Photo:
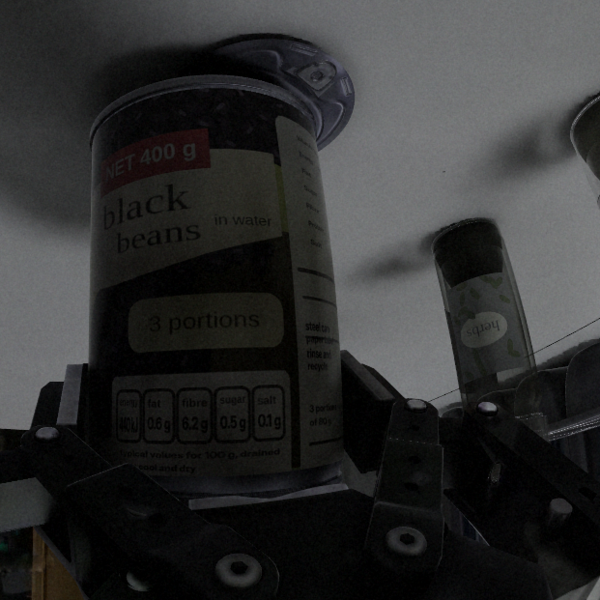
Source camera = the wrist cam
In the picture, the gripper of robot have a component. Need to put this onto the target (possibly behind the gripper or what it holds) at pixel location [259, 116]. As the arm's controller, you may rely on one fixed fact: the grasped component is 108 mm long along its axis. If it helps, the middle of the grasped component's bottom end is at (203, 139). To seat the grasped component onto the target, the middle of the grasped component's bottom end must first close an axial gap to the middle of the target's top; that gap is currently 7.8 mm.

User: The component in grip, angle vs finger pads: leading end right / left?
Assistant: Right
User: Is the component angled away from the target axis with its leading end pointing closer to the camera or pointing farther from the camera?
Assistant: Closer
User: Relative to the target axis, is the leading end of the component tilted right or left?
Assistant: Right
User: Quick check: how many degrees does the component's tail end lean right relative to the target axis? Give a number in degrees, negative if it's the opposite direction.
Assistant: -2
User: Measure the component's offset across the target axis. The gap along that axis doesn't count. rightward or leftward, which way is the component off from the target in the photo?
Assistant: leftward
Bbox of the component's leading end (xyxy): [90, 73, 315, 185]
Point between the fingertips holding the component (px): (205, 379)
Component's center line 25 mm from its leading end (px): (208, 210)
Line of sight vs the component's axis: 61°
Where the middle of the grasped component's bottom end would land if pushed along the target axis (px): (201, 121)
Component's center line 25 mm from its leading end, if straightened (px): (210, 203)
